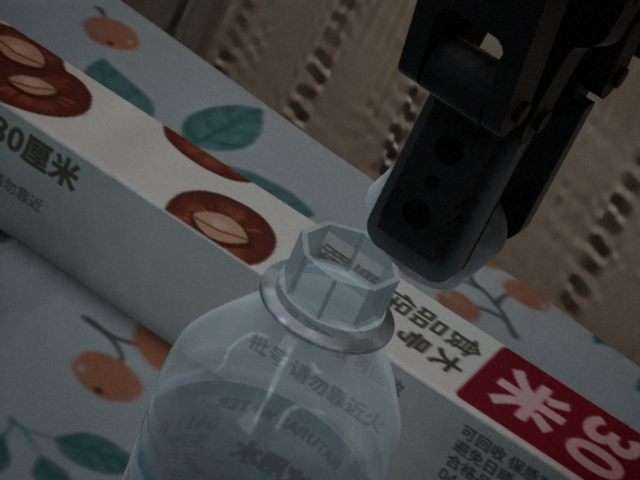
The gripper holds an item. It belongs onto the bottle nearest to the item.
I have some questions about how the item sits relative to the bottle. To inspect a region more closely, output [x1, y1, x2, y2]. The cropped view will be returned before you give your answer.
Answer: [260, 70, 640, 450]
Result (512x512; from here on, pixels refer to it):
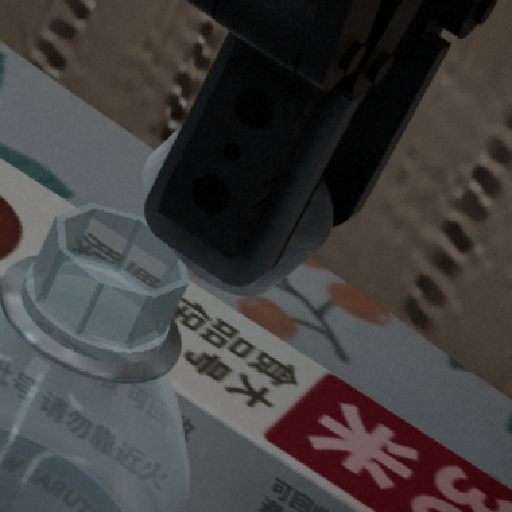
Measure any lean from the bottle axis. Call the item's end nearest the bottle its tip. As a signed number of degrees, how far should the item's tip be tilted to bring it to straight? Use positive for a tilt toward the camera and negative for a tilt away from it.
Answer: +5.1°
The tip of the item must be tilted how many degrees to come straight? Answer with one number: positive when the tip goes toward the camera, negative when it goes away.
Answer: +5.1°
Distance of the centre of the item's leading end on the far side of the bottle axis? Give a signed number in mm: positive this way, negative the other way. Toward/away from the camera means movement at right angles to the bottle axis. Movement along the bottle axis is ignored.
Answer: +4.3
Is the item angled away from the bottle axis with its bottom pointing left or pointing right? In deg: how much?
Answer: 19.9° left
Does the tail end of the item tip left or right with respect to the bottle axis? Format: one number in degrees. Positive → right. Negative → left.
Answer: +19.9
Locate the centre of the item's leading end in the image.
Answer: [211, 221]
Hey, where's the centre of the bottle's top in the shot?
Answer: [122, 249]
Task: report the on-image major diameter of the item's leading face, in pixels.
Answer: 180
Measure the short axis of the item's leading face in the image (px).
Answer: 97
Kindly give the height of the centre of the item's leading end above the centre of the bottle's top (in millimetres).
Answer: 9.5
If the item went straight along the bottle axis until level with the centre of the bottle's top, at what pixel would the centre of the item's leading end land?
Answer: [189, 265]
